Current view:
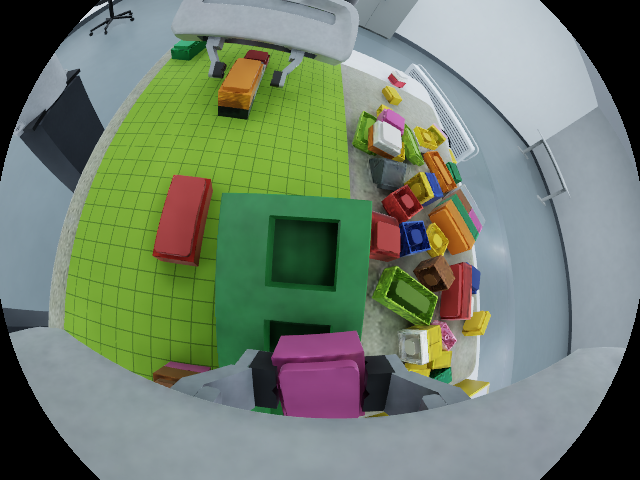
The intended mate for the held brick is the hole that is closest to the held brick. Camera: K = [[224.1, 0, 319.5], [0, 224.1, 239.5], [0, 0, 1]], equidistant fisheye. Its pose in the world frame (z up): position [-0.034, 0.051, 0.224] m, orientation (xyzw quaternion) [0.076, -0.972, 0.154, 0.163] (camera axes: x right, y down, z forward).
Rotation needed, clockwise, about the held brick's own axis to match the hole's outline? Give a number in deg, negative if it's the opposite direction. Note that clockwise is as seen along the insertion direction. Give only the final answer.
9
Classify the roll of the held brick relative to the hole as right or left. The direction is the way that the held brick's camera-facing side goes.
Left
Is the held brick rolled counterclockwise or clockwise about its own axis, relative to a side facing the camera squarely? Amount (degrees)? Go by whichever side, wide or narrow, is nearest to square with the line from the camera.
6 deg counterclockwise
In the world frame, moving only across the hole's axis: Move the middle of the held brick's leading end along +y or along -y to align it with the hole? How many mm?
0.9 mm +y
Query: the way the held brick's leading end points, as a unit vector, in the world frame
[-0.31, -0.32, -0.90]
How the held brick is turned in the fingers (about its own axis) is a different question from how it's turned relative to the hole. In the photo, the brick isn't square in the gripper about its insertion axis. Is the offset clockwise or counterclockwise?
Counterclockwise
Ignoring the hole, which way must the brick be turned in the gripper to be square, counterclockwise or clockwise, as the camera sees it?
It must be turned clockwise in the gripper.
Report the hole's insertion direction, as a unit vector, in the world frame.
[-0.30, -0.30, -0.91]
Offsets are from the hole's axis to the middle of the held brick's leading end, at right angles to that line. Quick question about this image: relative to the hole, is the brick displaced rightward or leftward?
It's displaced rightward.
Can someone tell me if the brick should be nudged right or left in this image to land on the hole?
It should be nudged left.
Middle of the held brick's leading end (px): (321, 365)
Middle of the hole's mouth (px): (296, 353)
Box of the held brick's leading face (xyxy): [280, 330, 358, 393]
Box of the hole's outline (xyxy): [263, 319, 333, 382]
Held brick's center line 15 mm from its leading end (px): (321, 385)
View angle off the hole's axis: 28 deg
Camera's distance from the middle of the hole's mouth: 11.2 cm
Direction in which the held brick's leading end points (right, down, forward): [0.01, 0.00, 1.00]
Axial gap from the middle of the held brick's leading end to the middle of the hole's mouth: 11.0 mm
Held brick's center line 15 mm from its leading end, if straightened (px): (321, 384)
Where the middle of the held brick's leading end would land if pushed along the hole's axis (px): (321, 354)
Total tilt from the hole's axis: 2 deg
